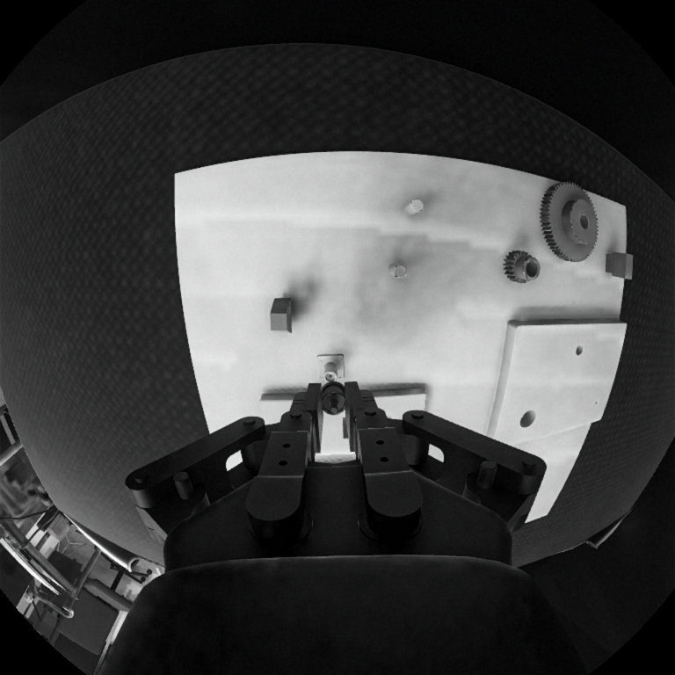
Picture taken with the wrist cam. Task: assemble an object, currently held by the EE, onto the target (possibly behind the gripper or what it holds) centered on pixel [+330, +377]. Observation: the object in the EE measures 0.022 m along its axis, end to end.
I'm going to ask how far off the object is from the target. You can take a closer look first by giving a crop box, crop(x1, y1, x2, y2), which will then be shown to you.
crop(280, 330, 380, 430)
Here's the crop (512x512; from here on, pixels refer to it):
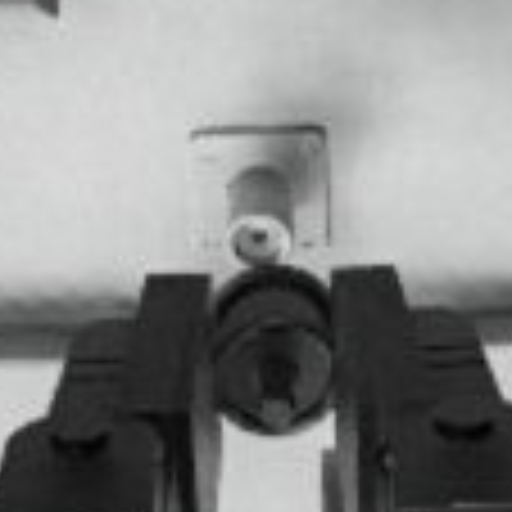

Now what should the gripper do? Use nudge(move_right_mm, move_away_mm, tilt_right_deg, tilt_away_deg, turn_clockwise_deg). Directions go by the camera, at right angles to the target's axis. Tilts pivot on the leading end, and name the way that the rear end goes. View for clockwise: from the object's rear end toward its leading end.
nudge(-1.6, -1.8, 0, 4, 0)

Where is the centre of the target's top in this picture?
(259, 243)

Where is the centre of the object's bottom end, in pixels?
(273, 322)

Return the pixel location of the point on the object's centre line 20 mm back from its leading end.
(275, 403)

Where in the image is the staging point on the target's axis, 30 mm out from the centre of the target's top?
(258, 366)

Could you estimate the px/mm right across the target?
8.3

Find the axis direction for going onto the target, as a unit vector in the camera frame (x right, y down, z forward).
[-0.02, -0.30, 0.96]

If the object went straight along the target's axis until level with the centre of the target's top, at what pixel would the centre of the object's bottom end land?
(272, 257)

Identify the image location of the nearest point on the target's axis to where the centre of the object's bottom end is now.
(258, 308)
